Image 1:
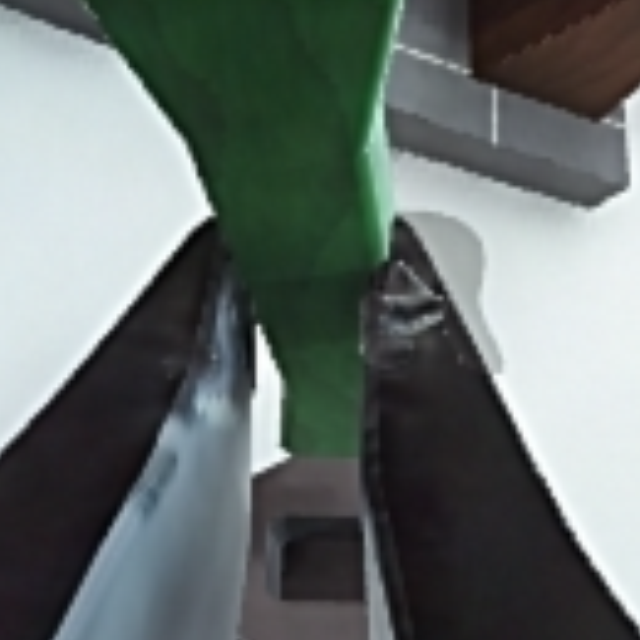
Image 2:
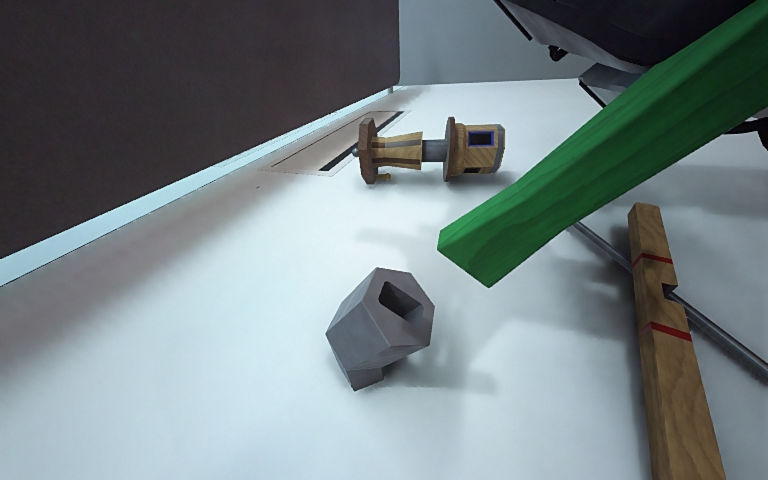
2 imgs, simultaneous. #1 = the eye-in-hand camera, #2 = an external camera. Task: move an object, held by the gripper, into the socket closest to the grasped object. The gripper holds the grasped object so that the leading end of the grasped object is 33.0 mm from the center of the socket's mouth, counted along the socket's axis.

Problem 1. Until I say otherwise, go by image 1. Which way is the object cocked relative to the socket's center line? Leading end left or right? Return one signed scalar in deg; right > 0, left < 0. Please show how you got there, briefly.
Leading end at (367, 419)
50 mm back along its center line: (310, 214)
If it were straight, that would be at (314, 206)
The difference has a component of 3.1 px left
At about 15.7 px/mm, that's 3.1 / 15.7 = 0.2 mm
Its back end leans asin(0.2 / 50) = 0° that way
So: 0
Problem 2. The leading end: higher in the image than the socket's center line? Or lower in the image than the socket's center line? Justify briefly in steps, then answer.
Leading end at (367, 419), socket at (347, 559)
Gap along the axis ≈ 33.0 mm
Pushed straight in, it lands at (388, 498)
Its miss has a component of 63.0 px up in the image
Scale that way ≈ 8.6 px/mm
Offset = 63.0 / 8.6 = 7.3 mm
So: higher
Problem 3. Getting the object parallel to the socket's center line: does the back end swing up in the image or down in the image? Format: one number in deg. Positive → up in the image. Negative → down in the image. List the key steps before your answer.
Leading end at (367, 419)
50 mm back along its center line: (310, 214)
If it were straight, that would be at (314, 206)
The difference has a component of 7.9 px down in the image
At about 14.28 px/mm, that's 7.9 / 14.28 = 0.6 mm
Its back end leans asin(0.6 / 50) = 1° that way, so its leading end points up in the image
So: 1
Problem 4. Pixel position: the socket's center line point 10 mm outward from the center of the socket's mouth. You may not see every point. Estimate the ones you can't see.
(339, 541)
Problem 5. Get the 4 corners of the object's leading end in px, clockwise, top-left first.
(283, 375), (454, 380), (453, 462), (279, 457)
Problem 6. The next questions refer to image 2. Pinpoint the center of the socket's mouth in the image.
(402, 303)
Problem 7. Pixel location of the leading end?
(462, 260)
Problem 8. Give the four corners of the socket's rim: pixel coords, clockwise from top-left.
(385, 279), (424, 305), (420, 329), (377, 301)
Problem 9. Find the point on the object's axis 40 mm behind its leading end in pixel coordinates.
(701, 88)
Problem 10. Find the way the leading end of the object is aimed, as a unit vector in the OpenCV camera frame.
[-0.53, 0.58, 0.62]
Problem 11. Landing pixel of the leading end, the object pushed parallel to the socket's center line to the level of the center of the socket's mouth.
(386, 314)
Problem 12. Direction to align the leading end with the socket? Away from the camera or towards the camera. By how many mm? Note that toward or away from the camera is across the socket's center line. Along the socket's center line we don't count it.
away, 8.4 mm
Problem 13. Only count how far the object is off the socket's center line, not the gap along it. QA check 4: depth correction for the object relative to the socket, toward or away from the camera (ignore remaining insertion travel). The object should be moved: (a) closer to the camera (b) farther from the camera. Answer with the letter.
b
